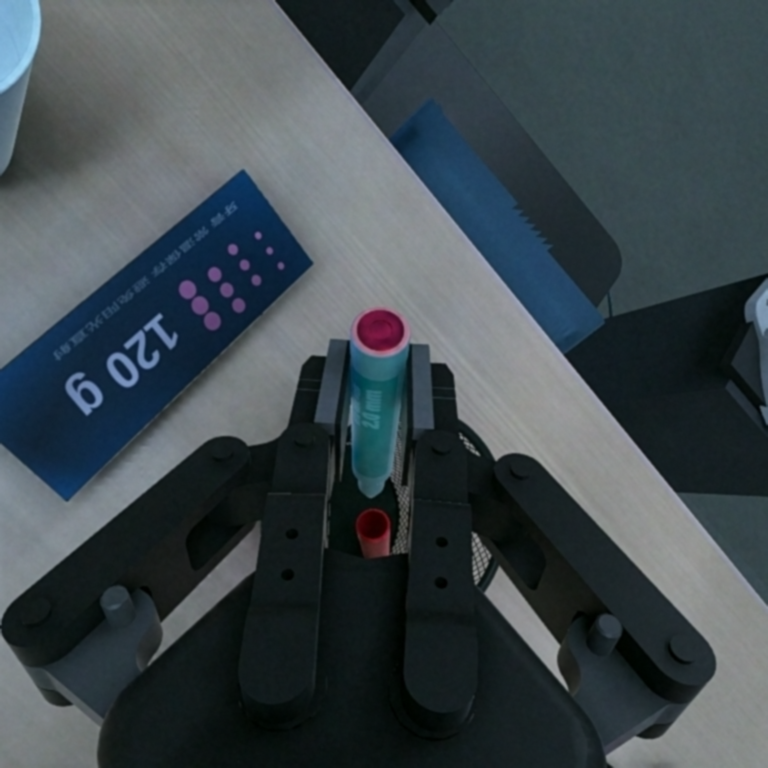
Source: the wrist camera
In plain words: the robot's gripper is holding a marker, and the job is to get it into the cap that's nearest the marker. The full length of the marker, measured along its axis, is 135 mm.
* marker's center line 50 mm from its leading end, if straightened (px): (364, 443)
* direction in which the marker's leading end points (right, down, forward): [-0.04, 0.48, 0.88]
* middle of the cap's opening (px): (372, 524)
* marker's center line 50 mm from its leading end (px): (373, 452)
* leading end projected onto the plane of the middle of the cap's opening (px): (373, 520)
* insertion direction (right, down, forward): [0.03, 0.54, 0.84]
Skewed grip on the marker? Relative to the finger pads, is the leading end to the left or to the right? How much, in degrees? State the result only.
0.0 degrees
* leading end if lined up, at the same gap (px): (369, 499)
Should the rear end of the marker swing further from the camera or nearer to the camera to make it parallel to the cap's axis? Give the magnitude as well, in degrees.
further, 4.8 degrees
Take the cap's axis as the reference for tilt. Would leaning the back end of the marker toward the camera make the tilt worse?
Yes
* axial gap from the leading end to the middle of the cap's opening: 31.1 mm
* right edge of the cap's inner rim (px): (387, 522)
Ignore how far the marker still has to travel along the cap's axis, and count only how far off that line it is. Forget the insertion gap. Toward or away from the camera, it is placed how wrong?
Too far away from the camera
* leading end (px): (370, 494)
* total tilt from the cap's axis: 5.9 degrees
